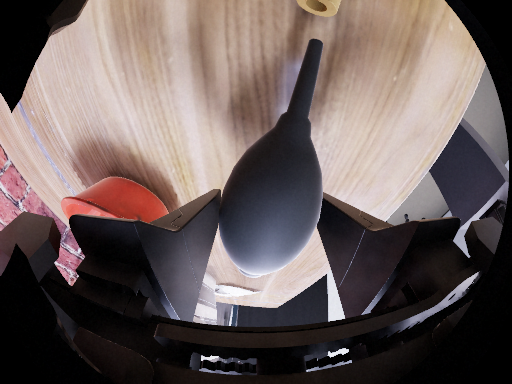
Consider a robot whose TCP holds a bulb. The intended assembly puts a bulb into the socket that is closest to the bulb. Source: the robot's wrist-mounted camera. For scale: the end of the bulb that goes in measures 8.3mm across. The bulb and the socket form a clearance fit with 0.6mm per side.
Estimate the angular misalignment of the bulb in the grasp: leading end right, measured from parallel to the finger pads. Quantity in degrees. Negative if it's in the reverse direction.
11
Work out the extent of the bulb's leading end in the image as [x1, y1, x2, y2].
[309, 37, 324, 43]
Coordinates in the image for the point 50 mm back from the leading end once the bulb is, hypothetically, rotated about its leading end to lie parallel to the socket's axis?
x=278, y=140
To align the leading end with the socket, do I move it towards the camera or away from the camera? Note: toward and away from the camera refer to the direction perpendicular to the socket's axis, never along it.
towards
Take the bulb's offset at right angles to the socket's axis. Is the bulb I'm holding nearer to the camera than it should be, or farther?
It's farther than it should be.
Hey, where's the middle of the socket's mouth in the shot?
x=316, y=5
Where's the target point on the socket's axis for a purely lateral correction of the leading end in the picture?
x=305, y=33
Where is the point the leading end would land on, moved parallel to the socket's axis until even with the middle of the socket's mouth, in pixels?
x=327, y=13
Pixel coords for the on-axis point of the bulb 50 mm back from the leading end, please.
x=289, y=143
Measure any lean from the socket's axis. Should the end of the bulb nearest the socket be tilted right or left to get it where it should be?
right
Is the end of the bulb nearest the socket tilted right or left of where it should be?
left
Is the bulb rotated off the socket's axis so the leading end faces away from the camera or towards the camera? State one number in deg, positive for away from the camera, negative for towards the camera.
-2
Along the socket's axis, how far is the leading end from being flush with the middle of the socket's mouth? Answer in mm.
16 mm
